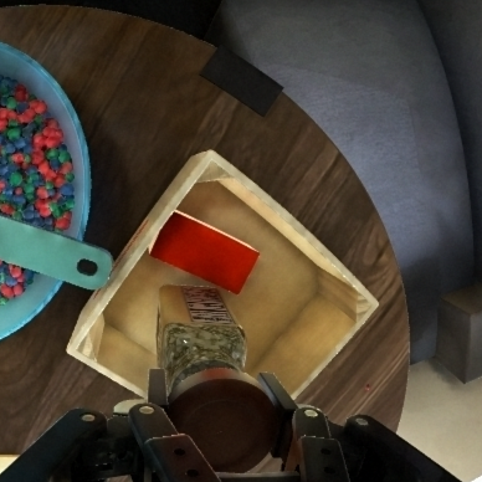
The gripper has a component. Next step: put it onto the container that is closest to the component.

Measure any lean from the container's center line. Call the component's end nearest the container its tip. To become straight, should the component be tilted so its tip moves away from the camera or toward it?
It should be tilted so its tip moves toward the camera.

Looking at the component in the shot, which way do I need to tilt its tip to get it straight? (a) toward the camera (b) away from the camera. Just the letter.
a

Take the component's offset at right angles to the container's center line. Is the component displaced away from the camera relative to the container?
No

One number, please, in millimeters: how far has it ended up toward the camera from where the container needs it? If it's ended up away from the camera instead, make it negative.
+2.0 mm

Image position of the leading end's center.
(217, 420)

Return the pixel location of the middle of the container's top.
(208, 394)

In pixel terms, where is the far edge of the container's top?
(217, 425)

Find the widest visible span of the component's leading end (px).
113 px

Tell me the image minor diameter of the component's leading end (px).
96 px

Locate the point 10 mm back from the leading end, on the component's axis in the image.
(220, 433)

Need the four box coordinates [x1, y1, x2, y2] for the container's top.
[167, 358, 248, 427]

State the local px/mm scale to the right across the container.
2.2

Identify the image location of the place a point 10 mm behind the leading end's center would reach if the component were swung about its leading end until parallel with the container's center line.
(221, 435)

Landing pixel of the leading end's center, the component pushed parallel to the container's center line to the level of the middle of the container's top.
(209, 390)

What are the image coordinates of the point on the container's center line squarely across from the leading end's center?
(216, 424)
